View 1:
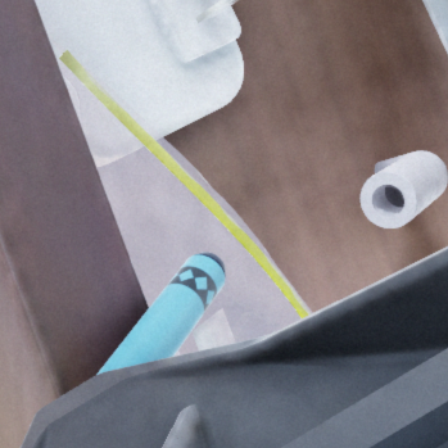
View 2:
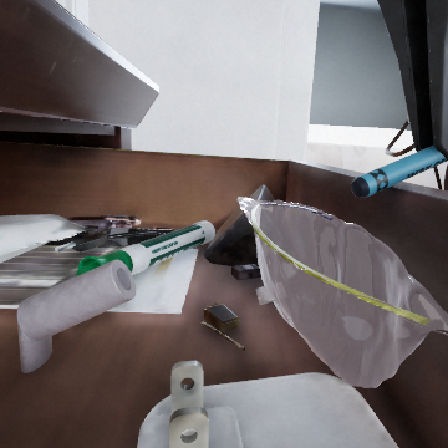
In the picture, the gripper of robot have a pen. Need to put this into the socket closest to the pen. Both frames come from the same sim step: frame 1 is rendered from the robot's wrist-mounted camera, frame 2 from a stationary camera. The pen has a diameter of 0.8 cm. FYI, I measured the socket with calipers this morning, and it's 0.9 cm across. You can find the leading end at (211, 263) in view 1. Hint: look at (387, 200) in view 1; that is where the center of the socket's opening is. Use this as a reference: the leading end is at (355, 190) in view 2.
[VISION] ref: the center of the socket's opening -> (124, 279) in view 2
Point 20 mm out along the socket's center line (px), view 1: (363, 217)
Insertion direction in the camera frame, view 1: [0.49, -0.22, 0.84]
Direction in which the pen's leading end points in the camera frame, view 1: [0.44, -0.53, 0.73]
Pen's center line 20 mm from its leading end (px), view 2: (396, 172)
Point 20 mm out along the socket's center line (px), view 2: (175, 256)
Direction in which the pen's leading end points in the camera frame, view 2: [-0.86, 0.36, -0.36]
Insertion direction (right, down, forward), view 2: [-0.91, 0.41, -0.04]
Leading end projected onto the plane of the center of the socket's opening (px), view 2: (120, 295)
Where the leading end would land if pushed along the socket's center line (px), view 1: (368, 172)
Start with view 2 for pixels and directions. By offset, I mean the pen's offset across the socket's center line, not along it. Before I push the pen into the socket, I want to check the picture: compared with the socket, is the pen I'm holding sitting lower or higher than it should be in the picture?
lower
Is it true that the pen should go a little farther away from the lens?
Yes
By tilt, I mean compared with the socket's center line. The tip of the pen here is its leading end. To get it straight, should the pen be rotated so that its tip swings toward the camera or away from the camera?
Away from the camera
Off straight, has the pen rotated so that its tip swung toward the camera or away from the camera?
Toward the camera
